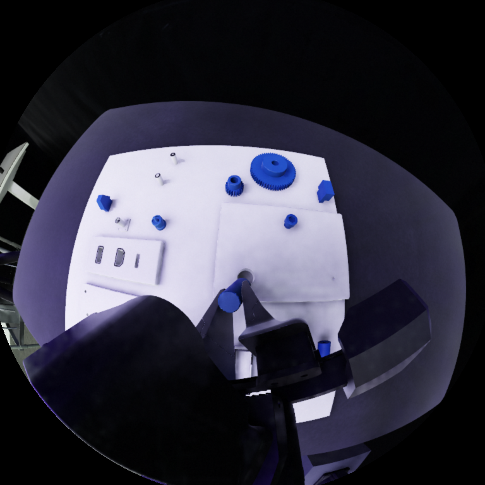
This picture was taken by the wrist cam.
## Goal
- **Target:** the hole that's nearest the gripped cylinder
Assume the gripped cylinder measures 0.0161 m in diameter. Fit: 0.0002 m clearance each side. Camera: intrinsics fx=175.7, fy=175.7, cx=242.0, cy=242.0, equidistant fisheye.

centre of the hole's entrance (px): (246, 276)
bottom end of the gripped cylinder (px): (242, 285)
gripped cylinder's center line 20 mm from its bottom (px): (237, 291)
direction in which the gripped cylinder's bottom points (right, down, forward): [0.19, 0.01, 0.98]
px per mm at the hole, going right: 1.0
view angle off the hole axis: 7°

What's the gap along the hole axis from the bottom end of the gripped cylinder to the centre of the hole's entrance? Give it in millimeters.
Can't tell exactly when looking along the axis: about 0 to 15 mm. A side view would settle it.
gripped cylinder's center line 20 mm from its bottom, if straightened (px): (243, 284)

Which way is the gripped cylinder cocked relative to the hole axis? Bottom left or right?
right

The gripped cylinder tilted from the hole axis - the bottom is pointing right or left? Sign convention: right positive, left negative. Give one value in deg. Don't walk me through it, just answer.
13

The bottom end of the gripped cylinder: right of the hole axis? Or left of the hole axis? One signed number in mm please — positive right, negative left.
-3.7

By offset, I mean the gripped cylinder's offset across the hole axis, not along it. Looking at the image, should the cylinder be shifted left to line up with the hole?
No

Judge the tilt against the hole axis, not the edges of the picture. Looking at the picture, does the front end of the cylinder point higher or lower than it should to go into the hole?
higher

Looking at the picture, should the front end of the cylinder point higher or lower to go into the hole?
lower

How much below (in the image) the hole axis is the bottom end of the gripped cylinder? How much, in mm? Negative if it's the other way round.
9.1

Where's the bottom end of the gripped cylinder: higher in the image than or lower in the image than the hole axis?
lower
